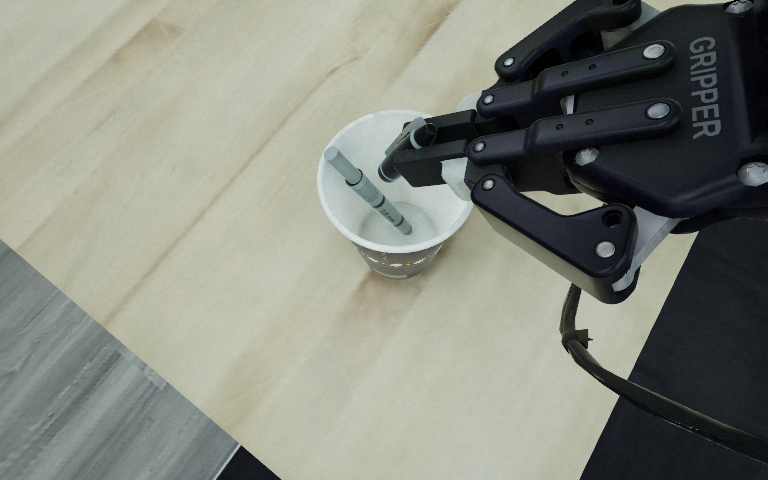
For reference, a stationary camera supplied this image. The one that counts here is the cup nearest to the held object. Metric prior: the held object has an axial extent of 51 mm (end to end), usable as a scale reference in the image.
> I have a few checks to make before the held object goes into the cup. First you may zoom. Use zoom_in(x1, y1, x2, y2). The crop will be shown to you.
zoom_in(220, 50, 540, 370)
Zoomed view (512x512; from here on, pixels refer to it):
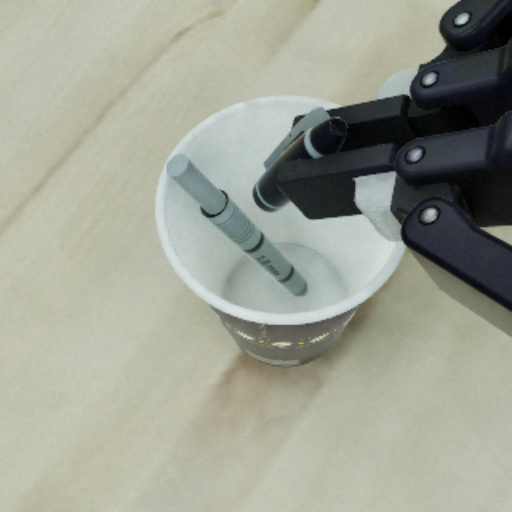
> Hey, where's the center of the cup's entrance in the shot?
(282, 201)
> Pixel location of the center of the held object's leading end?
(269, 195)
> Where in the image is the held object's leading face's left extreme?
(251, 193)
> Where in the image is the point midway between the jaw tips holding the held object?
(302, 170)
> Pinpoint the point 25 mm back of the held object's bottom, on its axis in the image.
(299, 165)
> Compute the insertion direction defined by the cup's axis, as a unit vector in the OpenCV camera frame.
[0.04, 0.33, 0.94]
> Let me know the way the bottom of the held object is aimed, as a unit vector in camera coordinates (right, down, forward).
[-0.36, 0.22, 0.91]
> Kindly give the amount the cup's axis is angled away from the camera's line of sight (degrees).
28 degrees
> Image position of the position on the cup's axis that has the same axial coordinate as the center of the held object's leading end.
(282, 195)
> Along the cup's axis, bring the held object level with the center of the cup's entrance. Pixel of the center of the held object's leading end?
(269, 200)
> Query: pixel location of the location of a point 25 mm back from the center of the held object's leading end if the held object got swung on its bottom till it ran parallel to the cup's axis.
(266, 155)
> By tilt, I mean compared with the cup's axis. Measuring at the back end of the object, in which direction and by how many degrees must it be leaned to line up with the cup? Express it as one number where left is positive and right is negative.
+23°
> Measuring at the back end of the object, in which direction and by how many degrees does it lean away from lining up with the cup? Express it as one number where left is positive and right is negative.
-23°
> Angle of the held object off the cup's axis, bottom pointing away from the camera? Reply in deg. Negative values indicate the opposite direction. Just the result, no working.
7
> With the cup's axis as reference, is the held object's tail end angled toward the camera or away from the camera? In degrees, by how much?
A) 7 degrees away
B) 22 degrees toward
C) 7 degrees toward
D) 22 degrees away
C
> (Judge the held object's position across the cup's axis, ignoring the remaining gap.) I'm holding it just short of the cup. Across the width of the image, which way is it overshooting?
To the left.
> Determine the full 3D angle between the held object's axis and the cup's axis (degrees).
24 degrees
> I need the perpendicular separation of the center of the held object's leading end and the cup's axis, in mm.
4.4 mm
